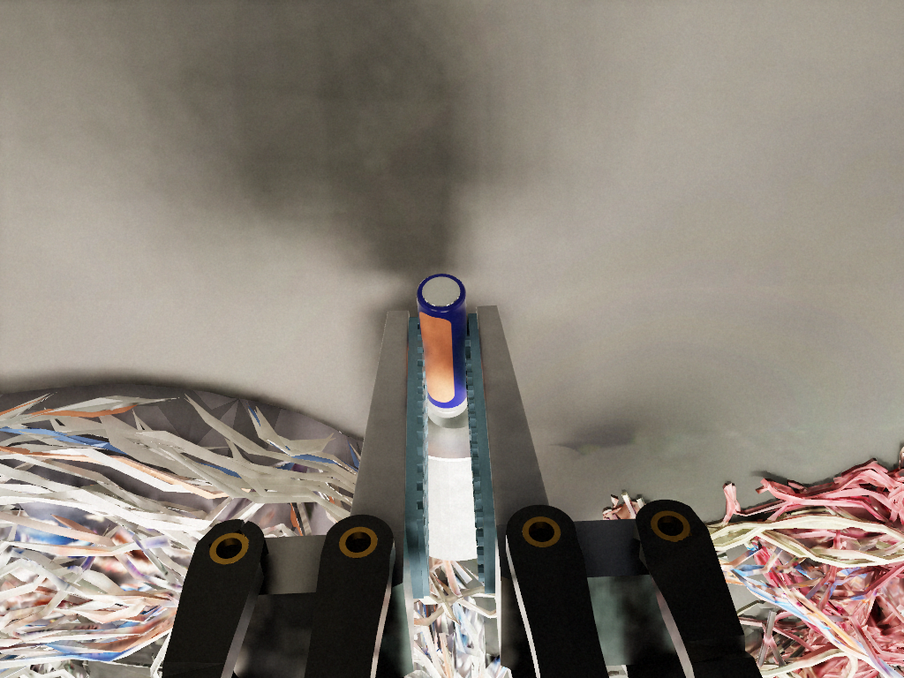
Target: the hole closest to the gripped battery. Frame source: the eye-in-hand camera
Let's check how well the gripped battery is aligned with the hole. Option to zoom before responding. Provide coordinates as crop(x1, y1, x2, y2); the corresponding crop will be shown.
crop(350, 270, 550, 470)
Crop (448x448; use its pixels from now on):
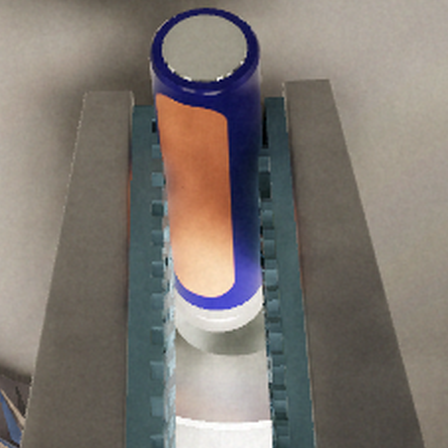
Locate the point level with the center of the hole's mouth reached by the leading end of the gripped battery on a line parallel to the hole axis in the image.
[219, 318]
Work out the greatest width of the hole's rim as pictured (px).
120 px
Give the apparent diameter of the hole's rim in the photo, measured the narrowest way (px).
81 px
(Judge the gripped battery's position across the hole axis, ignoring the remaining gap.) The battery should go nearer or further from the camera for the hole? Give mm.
Further, 0.6 mm.
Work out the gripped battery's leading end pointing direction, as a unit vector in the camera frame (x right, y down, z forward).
[0.03, 0.58, 0.81]
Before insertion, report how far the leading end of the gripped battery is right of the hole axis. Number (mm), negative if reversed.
-1.6
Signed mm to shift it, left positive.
-1.6 mm
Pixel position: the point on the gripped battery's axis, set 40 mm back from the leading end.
[206, 77]
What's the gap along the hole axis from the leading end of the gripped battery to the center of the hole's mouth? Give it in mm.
2.9 mm
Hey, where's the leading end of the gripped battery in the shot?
[219, 299]
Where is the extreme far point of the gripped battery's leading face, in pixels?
[218, 260]
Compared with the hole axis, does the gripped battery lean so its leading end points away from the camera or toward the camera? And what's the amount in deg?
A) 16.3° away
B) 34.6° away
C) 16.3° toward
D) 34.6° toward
A
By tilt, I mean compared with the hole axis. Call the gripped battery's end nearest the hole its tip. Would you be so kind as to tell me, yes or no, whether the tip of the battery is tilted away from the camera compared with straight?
Yes
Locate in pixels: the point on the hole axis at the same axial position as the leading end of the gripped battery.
[233, 294]
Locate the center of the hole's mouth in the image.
[233, 313]
